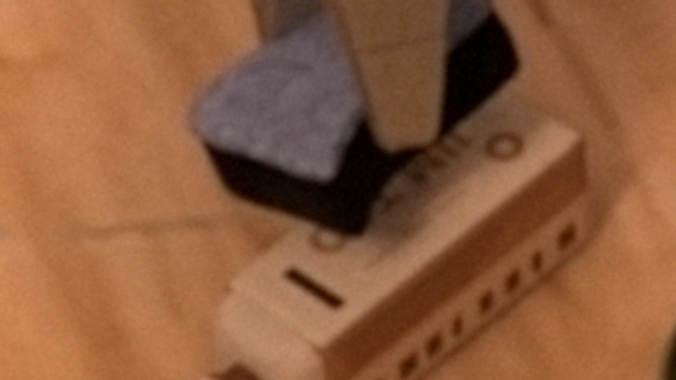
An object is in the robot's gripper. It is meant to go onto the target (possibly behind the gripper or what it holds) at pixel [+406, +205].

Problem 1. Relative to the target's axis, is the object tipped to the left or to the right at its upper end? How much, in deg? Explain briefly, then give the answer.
Leading end at (374,128)
30 mm back along its center line: (346,76)
If it were straight, that would be at (368,74)
The difference has a component of 21.7 px to the left
At about 2.58 px/mm, that's 21.7 / 2.58 = 8.4 mm
Its upper end leans asin(8.4 / 30) = 16° that way, so its leading end points to the right
Final answer: 16 deg left
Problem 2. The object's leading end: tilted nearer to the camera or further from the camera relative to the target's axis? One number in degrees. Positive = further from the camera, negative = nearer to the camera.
-3
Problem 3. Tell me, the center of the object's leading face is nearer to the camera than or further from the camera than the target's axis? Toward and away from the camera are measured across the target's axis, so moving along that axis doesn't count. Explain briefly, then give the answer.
Leading end at (374,128), target at (406,205)
Gap along the axis ≈ 40.4 mm
Pushed straight on, it lands at (381,200)
Its miss has a component of 6.8 px further from the camera
Scale that way ≈ 1.81 px/mm
Offset = 6.8 / 1.81 = 3.8 mm
Final answer: further
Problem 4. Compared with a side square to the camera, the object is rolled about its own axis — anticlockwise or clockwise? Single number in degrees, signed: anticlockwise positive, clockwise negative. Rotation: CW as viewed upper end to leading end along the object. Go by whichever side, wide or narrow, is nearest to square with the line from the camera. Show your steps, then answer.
Across its leading end, its midline runs from (284,222) to (462,37)
Square to the camera, that would run from (251,192) to (496,65)
So it's rolled about 28° anticlockwise
Final answer: 28
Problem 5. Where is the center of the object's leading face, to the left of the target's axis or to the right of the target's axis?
left
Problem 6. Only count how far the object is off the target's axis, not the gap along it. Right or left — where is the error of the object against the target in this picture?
Left
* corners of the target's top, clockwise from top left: (228,279), (488,74), (580,132), (320,340)
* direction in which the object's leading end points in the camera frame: [0.31, 0.67, 0.68]
